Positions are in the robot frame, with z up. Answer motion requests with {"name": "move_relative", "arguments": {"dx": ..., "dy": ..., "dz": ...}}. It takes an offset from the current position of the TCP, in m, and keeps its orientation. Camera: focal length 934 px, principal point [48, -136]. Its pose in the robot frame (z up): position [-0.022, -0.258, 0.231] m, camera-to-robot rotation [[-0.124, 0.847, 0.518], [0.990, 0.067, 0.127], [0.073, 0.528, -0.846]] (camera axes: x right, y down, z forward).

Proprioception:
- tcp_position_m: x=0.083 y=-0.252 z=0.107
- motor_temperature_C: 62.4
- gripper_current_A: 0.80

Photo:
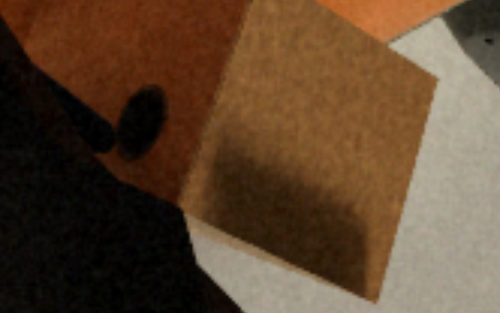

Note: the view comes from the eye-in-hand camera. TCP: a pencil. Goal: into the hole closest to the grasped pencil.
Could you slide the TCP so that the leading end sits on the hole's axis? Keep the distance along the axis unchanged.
{"name": "move_relative", "arguments": {"dx": -0.005, "dy": 0.003, "dz": -0.002}}
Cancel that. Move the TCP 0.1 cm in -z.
{"name": "move_relative", "arguments": {"dx": 0.000, "dy": 0.000, "dz": -0.001}}
